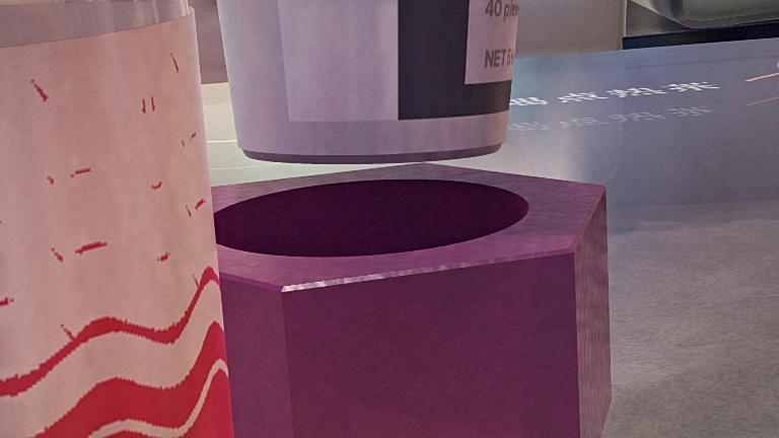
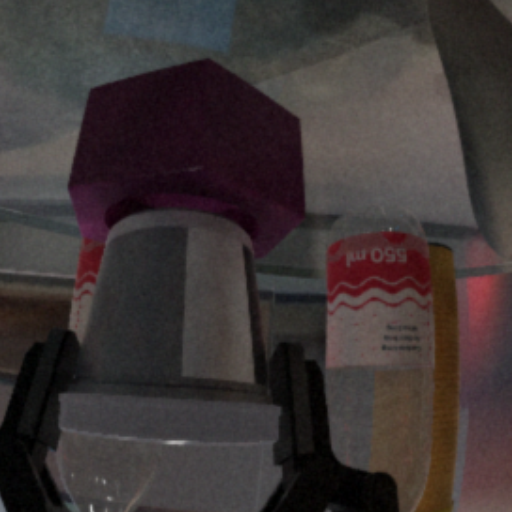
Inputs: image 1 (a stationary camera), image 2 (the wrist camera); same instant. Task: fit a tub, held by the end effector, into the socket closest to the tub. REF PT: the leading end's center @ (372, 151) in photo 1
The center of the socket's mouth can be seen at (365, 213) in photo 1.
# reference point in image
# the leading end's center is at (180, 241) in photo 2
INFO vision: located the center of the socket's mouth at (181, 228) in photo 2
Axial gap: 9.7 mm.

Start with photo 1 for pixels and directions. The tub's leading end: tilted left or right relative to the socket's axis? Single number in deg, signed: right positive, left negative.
-2

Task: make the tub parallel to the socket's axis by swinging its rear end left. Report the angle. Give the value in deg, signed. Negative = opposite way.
2

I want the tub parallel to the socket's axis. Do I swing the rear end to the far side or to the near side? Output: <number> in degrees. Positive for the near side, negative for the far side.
5

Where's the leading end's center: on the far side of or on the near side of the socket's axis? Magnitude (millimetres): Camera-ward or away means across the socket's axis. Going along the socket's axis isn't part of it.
Far side, 11.4 mm
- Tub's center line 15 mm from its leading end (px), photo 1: (370, 73)
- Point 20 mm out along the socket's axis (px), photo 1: (358, 108)
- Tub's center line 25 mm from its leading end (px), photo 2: (176, 308)
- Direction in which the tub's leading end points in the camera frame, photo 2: [0.06, -0.92, 0.39]
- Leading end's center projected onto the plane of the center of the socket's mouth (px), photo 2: (182, 216)
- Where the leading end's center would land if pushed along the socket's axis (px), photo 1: (375, 199)

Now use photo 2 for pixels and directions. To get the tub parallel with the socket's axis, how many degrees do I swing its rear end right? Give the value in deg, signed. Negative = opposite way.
-1
